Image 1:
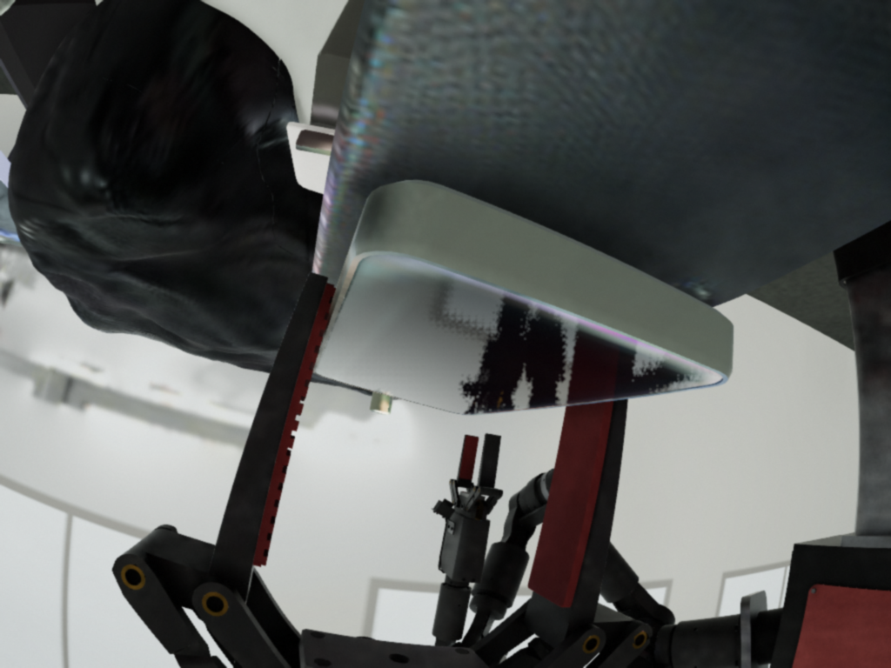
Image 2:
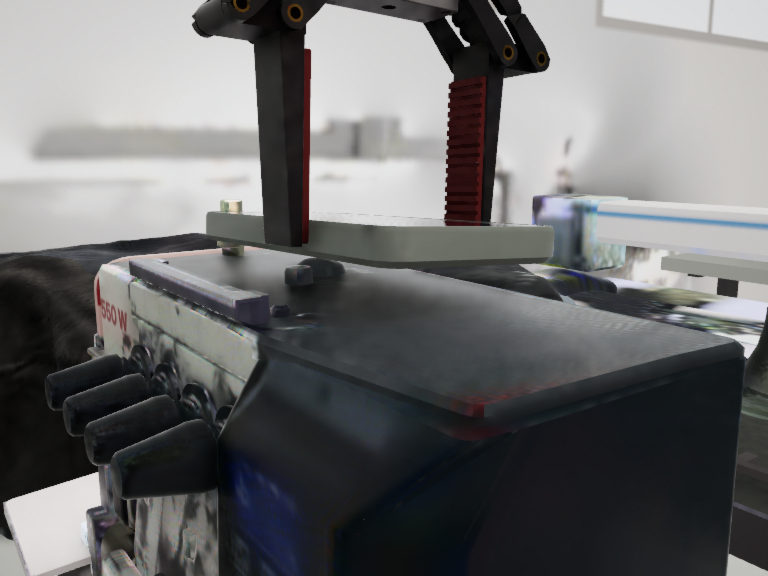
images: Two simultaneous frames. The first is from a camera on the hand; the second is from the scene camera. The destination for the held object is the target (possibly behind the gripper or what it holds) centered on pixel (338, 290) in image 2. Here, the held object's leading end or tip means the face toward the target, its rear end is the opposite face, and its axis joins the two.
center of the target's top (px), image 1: x=495, y=297
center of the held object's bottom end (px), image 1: x=452, y=338
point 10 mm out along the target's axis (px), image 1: x=491, y=325
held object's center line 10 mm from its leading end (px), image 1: x=445, y=368
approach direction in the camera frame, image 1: [0.15, -0.95, 0.29]
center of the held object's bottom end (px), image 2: x=356, y=249
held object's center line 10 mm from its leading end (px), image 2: x=357, y=226
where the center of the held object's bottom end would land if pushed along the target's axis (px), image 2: x=357, y=286
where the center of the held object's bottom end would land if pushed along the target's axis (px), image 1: x=459, y=292
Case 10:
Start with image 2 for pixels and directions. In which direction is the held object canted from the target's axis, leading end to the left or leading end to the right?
left
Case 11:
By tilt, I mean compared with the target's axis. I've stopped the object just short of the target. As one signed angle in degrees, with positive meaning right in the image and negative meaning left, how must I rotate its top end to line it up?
-2.0°
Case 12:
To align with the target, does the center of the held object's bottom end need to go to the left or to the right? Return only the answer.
left
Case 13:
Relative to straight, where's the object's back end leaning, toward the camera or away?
It's leaning away from the camera.
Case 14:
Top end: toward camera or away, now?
away
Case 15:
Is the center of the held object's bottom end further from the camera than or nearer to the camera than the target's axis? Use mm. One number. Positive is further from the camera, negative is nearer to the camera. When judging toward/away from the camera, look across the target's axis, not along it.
9.3
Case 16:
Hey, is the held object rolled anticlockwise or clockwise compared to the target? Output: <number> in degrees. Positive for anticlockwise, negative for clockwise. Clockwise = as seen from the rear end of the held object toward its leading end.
-0.6
